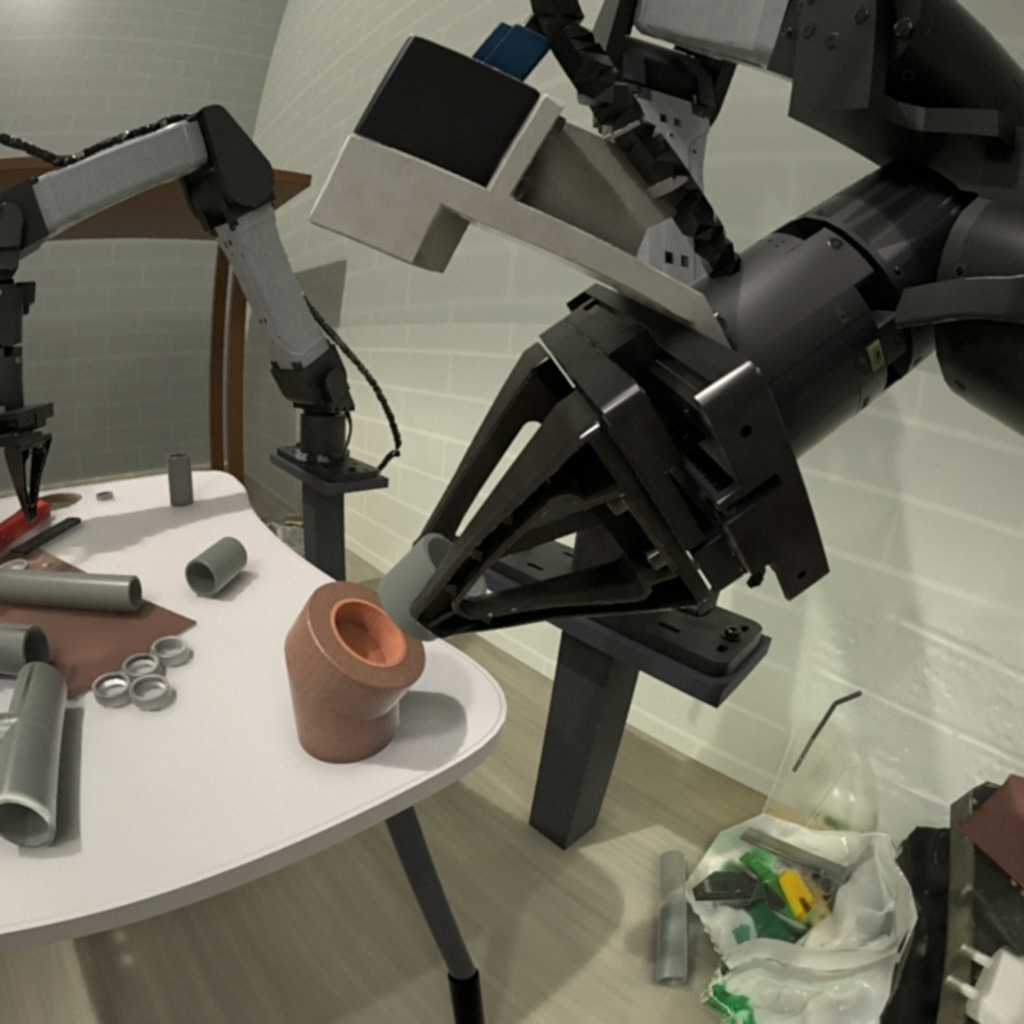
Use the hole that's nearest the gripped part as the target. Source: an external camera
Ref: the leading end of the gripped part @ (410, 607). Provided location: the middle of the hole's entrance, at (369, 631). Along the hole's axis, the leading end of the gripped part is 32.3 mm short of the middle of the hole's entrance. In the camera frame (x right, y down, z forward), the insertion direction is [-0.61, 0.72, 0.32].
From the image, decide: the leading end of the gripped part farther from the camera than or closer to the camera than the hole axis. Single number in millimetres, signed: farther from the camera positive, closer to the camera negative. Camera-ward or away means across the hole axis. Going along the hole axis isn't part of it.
-17
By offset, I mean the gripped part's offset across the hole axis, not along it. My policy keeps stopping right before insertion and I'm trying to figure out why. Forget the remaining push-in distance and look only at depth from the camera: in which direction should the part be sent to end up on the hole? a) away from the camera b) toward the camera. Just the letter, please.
a
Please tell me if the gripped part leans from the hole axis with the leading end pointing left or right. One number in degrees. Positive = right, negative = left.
-7
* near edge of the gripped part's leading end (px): (396, 626)
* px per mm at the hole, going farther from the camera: 1.6
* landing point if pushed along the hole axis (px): (363, 665)
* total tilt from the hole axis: 7 degrees
